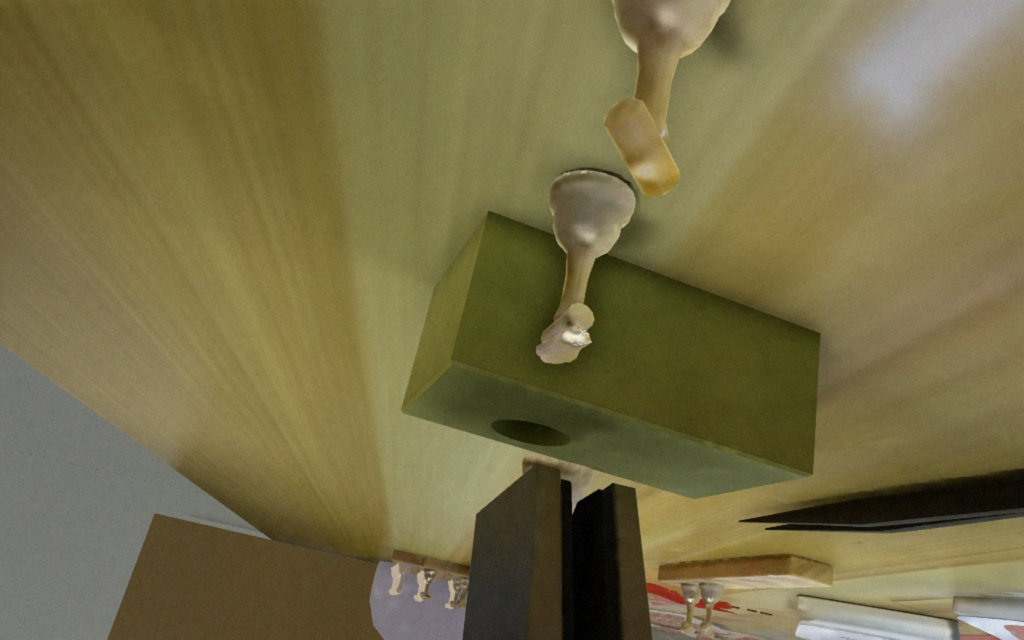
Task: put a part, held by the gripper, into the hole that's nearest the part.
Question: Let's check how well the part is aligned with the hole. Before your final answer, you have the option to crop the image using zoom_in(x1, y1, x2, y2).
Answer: zoom_in(420, 340, 650, 570)
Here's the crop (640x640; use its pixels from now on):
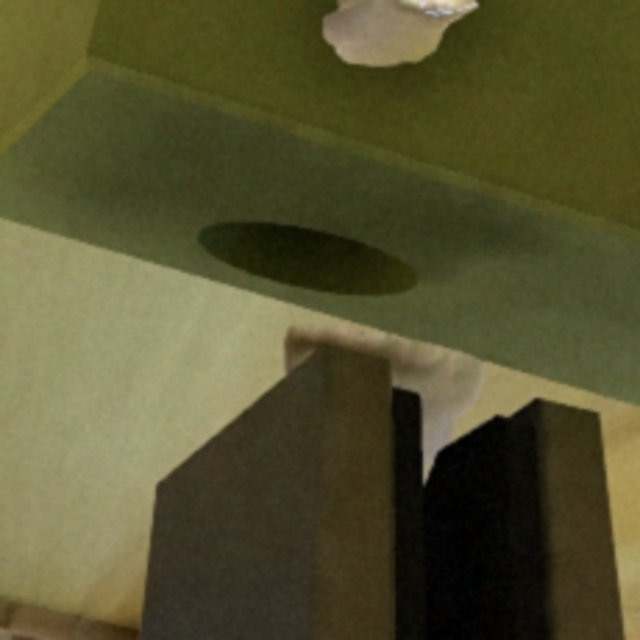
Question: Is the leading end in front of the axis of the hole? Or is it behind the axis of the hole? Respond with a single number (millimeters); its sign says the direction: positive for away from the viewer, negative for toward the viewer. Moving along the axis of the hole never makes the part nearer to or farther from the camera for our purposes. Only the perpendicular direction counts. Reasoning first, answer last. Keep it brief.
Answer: Leading end at (385, 345), hole at (307, 260)
Gap along the axis ≈ 5.0 mm
Pushed straight in, it lands at (400, 266)
Its miss has a component of 12.3 px toward the viewer
Scale that way ≈ 4.33 px/mm
Offset = 12.3 / 4.33 = 2.8 mm
Answer: -2.8
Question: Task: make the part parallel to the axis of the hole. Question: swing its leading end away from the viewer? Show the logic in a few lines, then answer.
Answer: If it were straight, the part would be seen about 77° from end-on
It's seen about 84° from end-on
Its tail end leans 84 - 77 = 7° away from the viewer, so its leading end points toward the viewer
Answer: yes
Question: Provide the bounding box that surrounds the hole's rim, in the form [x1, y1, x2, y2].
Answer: [197, 221, 418, 295]
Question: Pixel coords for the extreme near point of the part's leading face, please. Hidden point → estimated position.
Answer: (390, 334)
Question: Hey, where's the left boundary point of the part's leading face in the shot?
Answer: (285, 326)
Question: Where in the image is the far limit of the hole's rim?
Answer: (304, 288)
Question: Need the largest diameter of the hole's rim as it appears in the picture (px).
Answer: 225 px
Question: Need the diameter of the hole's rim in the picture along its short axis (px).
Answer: 59 px
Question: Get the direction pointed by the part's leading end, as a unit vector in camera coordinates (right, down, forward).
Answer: [0.19, -0.94, 0.28]
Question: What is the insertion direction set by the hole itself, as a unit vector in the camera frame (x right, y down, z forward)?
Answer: [0.20, -0.90, 0.39]
